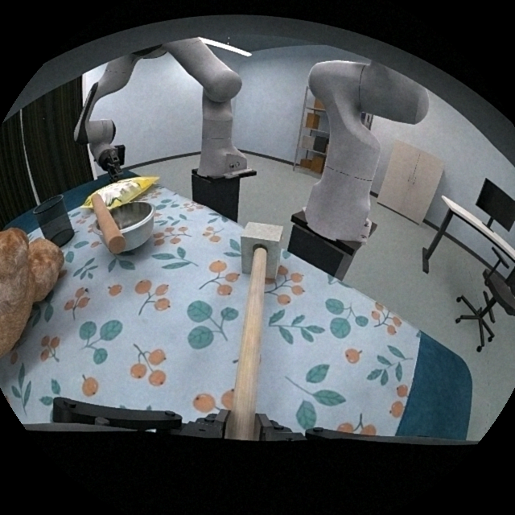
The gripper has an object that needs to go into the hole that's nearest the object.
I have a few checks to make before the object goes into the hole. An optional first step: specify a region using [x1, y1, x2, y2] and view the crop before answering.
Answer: [220, 210, 320, 310]
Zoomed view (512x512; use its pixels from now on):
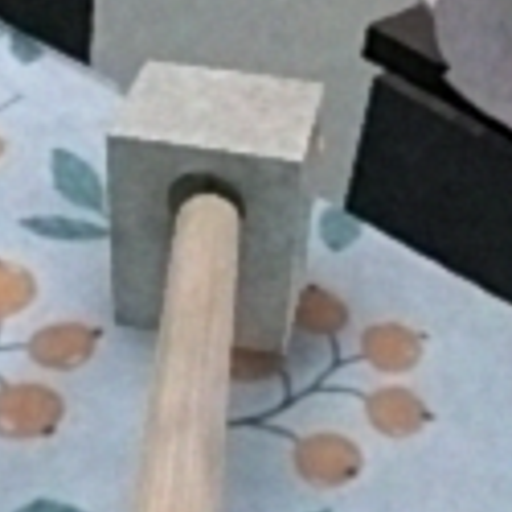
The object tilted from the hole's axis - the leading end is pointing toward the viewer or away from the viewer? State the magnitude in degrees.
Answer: 6° away
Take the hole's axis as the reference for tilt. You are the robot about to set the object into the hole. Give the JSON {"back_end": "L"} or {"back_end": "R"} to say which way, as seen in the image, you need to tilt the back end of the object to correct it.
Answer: {"back_end": "L"}
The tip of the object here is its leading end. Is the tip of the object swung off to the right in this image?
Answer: No.
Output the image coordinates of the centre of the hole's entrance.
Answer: [205, 205]
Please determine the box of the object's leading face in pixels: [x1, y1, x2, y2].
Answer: [177, 193, 239, 246]
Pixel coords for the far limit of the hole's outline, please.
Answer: [193, 235]
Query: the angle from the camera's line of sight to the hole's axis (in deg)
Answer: 37
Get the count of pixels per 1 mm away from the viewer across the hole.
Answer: 2.9
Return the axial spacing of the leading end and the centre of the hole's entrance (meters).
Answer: 0.0056
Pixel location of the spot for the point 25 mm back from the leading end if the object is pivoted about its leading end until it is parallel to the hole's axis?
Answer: [185, 278]
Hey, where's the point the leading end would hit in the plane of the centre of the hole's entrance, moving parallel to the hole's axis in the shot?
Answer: [212, 208]
